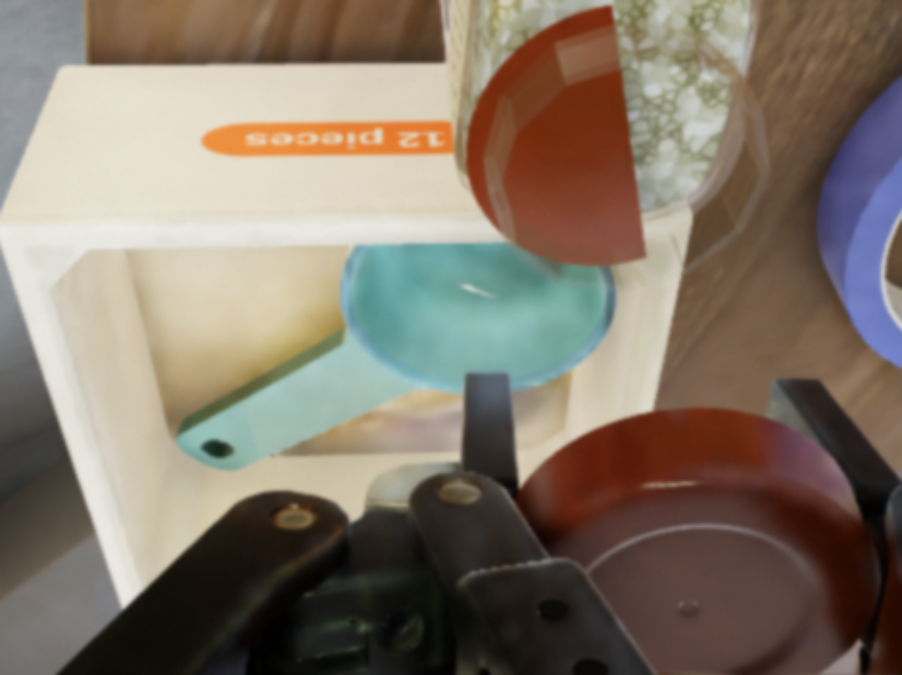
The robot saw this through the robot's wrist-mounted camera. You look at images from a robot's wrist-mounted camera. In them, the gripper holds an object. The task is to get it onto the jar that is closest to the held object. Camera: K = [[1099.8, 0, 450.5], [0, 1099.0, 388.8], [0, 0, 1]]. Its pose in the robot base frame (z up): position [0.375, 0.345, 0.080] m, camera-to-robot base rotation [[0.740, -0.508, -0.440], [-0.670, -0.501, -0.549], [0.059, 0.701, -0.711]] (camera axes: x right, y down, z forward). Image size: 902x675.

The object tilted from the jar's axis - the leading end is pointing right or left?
Right

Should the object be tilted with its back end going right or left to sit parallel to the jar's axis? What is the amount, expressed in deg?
Right, 2°

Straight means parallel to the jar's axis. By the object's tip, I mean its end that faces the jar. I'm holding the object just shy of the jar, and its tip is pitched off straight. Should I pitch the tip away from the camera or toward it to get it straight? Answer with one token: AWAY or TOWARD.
TOWARD

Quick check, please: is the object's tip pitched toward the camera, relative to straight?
No

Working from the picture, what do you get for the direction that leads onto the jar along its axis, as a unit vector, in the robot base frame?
[0.00, 0.00, -1.00]

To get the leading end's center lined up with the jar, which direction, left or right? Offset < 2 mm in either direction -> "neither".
Right

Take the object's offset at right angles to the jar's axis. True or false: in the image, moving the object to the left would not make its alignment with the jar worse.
False

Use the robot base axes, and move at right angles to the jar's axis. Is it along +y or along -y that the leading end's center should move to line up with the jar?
+y

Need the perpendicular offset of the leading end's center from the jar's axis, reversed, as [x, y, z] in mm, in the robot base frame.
[16.3, 20.4, 0.0]

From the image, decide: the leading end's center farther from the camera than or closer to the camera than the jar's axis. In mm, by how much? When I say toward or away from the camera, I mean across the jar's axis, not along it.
Farther, 25.2 mm

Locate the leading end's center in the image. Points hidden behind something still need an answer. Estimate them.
(674, 540)

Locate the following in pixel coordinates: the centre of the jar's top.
(628, 184)

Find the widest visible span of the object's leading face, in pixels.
356 px

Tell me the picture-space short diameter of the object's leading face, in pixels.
242 px

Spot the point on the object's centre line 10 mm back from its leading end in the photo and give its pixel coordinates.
(686, 600)

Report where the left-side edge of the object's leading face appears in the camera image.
(506, 577)

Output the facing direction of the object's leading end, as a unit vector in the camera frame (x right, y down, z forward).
[0.01, -0.62, 0.79]

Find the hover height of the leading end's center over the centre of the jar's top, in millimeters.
41.6 mm

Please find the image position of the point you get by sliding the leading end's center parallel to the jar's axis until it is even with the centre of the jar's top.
(619, 325)

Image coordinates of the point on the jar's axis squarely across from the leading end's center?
(693, 397)

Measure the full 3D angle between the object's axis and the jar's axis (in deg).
8°

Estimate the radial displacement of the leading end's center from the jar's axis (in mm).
26.1 mm
